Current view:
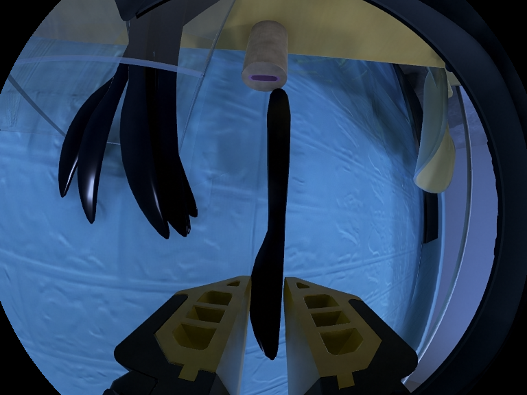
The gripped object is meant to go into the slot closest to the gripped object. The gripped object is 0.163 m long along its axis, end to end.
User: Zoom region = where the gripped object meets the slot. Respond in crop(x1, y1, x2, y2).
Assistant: crop(210, 30, 340, 160)
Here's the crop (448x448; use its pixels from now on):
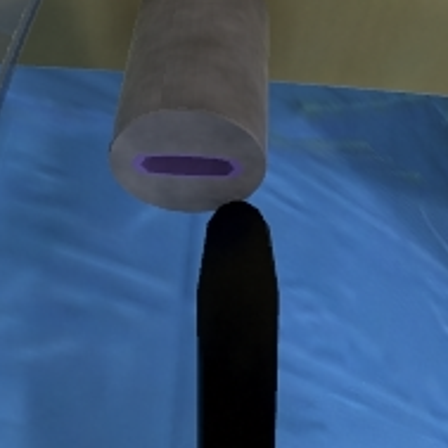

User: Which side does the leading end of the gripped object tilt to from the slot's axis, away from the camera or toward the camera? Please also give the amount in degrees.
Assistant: 1 degree away

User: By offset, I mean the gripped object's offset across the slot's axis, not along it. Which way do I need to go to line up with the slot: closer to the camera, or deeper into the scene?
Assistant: Closer to the camera.

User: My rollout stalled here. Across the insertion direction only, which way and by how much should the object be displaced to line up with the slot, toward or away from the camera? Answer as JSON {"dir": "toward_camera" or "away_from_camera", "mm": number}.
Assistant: {"dir": "toward_camera", "mm": 9}

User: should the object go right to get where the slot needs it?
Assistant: no

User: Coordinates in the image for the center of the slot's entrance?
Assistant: (187, 165)

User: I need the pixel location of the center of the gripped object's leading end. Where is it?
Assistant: (239, 204)

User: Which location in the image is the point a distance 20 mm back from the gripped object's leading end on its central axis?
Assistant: (236, 291)

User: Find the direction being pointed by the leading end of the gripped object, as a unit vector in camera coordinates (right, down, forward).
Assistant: [0.06, -0.99, 0.16]

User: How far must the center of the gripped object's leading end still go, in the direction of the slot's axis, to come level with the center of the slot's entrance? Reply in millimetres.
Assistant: 1 mm

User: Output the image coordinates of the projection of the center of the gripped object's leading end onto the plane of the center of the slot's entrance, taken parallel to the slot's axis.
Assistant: (239, 200)

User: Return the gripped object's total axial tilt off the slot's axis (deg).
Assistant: 1
